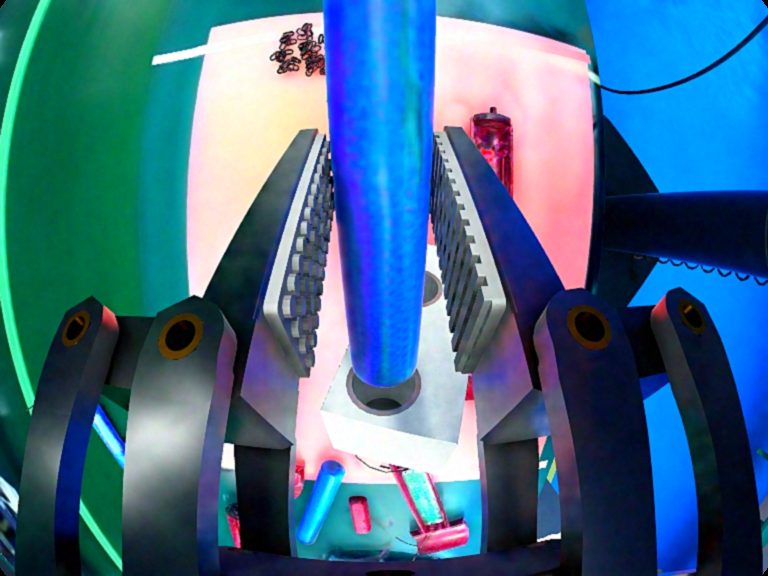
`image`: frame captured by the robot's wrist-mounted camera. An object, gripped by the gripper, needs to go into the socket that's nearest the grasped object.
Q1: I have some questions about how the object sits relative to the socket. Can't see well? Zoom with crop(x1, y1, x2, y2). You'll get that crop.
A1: crop(190, 130, 520, 460)
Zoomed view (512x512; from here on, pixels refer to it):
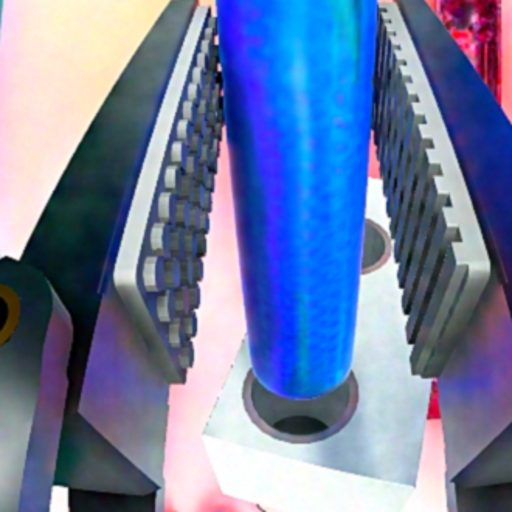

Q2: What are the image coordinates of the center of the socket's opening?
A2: [300, 391]

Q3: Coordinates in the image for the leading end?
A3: [301, 363]

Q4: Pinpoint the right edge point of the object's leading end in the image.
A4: [350, 363]

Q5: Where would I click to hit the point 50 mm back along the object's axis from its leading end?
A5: [299, 186]

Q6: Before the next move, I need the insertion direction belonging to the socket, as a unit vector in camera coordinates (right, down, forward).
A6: [-0.01, 0.73, 0.68]

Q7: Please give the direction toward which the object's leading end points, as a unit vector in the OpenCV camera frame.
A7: [0.01, 0.80, 0.61]

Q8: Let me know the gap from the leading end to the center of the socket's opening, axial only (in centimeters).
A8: 1.38 cm

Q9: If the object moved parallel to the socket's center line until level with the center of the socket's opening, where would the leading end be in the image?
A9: [301, 391]

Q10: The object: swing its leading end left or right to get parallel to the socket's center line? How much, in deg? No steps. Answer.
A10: left, 1°

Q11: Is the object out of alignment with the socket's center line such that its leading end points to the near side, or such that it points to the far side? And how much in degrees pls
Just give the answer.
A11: near side, 6°

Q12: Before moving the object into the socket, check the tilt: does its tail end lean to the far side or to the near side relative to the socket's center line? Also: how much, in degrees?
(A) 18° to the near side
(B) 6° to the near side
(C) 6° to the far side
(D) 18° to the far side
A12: C

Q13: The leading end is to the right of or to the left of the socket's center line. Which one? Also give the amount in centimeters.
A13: right, 0.02 cm

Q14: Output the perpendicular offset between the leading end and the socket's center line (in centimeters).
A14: 0.03 cm
